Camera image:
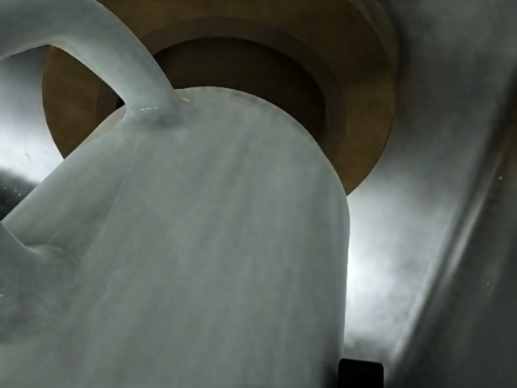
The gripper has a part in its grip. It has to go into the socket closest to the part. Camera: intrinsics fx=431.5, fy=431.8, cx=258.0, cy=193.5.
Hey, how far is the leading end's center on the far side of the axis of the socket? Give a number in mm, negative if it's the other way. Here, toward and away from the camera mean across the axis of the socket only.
-4.9

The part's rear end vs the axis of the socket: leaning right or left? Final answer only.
left

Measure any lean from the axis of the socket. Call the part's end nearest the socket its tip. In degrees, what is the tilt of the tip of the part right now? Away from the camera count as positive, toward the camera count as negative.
+6°
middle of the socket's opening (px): (223,136)
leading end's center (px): (226,183)
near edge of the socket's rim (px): (225,36)
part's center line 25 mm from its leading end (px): (200,241)
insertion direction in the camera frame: [-0.04, -0.73, 0.68]
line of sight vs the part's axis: 42 degrees
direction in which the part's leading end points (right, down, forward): [0.22, -0.63, 0.74]
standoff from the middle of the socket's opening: 28.2 mm
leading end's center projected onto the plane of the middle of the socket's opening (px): (227,125)
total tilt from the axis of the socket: 16 degrees
